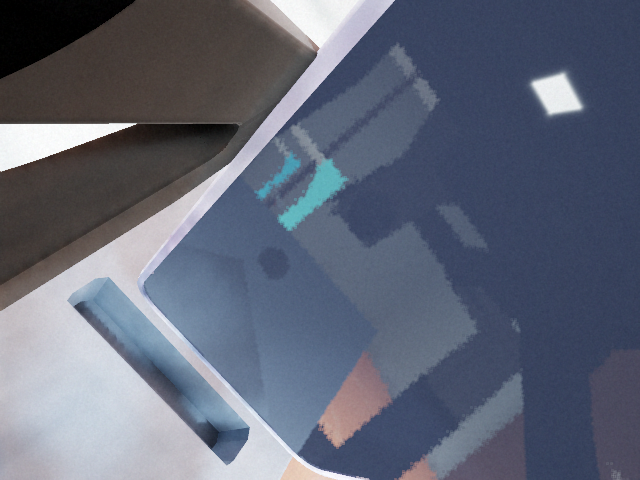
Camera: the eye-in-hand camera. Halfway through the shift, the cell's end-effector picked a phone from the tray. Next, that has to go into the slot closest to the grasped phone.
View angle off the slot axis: 20 degrees
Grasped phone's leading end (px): (235, 368)
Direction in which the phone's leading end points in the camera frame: [-0.57, 0.33, 0.75]
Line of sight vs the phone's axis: 23 degrees
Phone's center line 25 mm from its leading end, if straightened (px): (282, 351)
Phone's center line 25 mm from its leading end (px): (276, 361)

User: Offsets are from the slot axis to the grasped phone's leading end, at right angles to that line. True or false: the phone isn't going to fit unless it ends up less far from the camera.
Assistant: True

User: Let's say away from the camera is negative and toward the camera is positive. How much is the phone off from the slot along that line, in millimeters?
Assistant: -6.5 mm
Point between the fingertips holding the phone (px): (461, 308)
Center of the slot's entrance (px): (166, 369)
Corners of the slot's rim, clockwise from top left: (64, 298), (104, 272), (253, 431), (228, 468)
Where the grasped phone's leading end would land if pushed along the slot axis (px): (191, 385)

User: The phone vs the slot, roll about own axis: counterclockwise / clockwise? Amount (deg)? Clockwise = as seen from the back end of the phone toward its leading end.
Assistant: Counterclockwise, 1 degree
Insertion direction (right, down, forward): [-0.62, 0.41, 0.67]

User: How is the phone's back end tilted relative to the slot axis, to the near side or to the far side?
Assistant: Near side

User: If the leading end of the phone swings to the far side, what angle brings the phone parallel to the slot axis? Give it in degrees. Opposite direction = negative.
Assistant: -6

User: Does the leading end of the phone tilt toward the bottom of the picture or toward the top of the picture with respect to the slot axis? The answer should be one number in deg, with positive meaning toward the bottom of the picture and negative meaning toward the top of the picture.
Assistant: -4
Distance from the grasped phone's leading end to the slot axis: 10.6 mm
